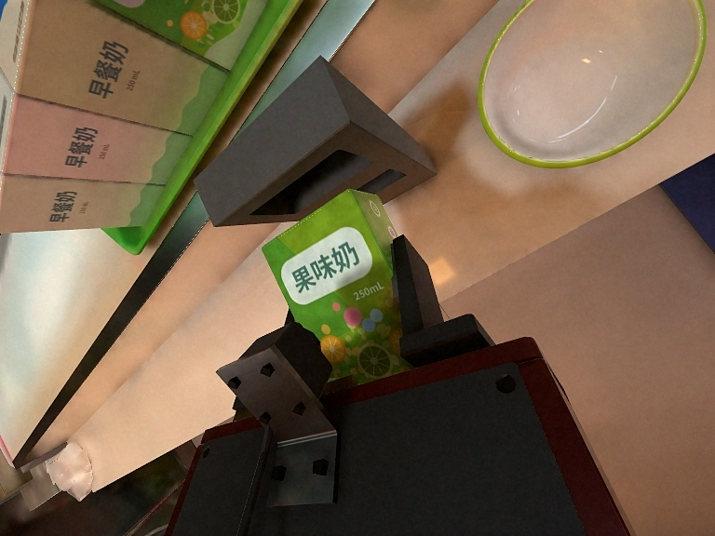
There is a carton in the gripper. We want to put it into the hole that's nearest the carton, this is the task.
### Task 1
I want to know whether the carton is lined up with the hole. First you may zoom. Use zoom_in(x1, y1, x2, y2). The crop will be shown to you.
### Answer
zoom_in(160, 110, 480, 430)
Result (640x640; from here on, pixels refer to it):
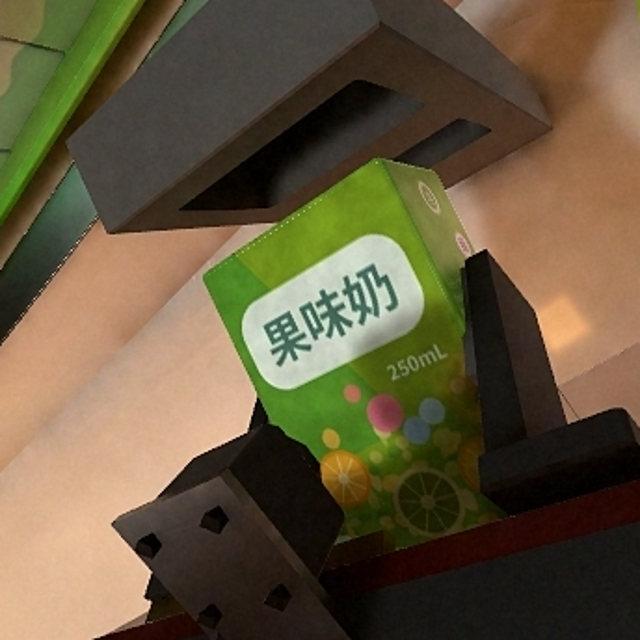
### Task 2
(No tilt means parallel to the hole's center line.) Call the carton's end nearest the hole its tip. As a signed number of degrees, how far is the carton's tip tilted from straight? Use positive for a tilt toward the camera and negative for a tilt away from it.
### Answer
-2°
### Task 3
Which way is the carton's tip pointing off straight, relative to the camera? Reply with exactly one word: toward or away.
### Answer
away
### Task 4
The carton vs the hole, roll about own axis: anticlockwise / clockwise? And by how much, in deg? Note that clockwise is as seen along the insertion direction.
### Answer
3 deg clockwise
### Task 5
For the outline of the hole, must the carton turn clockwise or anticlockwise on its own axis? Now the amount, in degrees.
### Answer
3 deg anticlockwise
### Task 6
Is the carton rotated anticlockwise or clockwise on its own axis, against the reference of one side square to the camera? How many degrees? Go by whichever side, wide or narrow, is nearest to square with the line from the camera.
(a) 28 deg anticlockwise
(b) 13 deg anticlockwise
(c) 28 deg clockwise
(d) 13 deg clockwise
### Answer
a
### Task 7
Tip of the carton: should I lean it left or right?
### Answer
Right.
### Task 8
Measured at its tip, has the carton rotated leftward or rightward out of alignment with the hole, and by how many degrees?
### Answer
Leftward, 2°
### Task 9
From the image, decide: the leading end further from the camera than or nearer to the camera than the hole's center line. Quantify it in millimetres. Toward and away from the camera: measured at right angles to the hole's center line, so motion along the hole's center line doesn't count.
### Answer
4.5 mm further
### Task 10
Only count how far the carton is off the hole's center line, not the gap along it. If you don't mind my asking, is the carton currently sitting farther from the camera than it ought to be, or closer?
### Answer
farther
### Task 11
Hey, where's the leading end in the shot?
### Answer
(319, 219)
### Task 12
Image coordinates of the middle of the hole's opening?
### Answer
(304, 157)
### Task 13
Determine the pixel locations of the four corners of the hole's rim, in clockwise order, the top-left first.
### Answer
(174, 212), (358, 76), (429, 104), (269, 208)
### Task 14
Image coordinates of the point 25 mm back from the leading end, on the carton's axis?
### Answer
(356, 295)
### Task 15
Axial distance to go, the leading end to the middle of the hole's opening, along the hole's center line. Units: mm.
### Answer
17.3 mm
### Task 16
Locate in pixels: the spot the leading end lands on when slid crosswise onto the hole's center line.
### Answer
(329, 211)
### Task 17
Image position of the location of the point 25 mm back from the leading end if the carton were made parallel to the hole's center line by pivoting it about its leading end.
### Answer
(355, 296)
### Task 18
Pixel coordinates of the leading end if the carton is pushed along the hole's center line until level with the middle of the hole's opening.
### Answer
(295, 166)
